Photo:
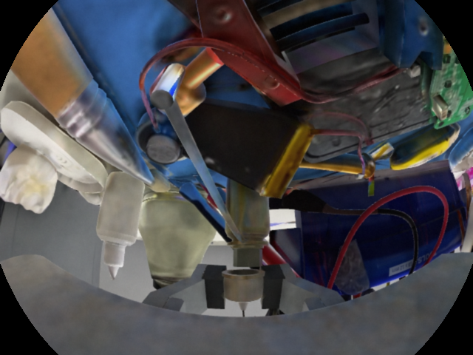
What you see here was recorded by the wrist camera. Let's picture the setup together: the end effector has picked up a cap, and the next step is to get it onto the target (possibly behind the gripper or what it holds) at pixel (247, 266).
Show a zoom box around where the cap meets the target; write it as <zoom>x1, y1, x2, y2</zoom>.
<zoom>180, 250, 280, 350</zoom>
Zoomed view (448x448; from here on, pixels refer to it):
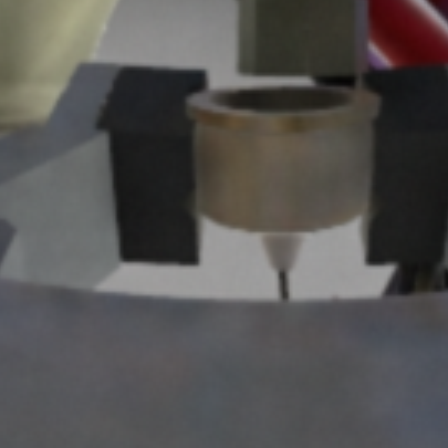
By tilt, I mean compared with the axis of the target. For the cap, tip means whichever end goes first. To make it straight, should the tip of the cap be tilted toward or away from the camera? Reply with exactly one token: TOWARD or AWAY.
AWAY
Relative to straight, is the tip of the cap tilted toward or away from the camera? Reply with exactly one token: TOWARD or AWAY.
TOWARD
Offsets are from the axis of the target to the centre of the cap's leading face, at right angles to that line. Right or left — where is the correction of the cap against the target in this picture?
Right
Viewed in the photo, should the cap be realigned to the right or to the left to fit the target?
Right
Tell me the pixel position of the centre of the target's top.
[303, 74]
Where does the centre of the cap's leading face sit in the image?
[282, 98]
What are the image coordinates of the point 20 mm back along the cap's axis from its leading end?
[282, 273]
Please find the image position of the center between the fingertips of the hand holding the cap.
[281, 113]
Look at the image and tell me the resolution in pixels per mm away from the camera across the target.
0.4
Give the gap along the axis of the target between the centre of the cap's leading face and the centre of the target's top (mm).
2.5 mm
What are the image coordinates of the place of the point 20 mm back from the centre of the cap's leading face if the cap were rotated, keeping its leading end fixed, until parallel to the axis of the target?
[281, 279]
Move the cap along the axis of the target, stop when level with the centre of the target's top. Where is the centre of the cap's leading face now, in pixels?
[282, 75]
